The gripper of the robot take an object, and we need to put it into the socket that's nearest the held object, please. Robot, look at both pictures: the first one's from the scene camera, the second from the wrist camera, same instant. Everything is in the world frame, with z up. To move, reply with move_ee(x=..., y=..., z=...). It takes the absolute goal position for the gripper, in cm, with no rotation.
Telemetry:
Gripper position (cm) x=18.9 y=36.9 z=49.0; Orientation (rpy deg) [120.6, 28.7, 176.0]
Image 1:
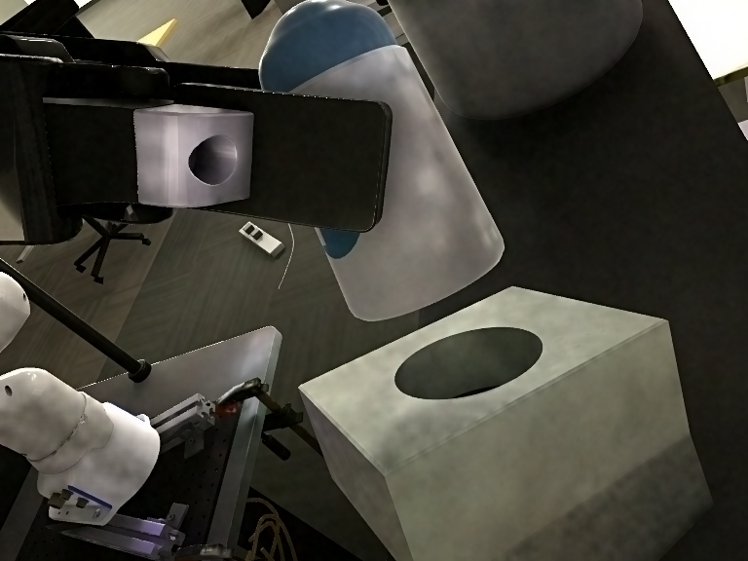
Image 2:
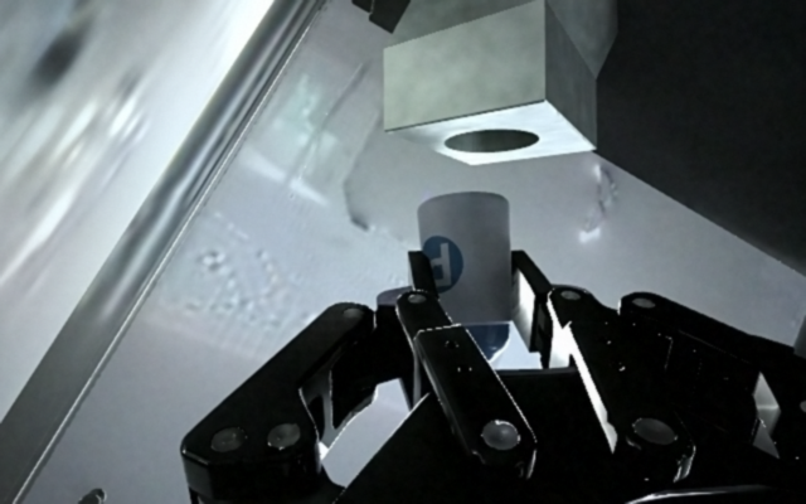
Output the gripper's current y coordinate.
36.9
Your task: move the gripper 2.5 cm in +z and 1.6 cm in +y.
move_ee(x=18.9, y=38.5, z=51.5)
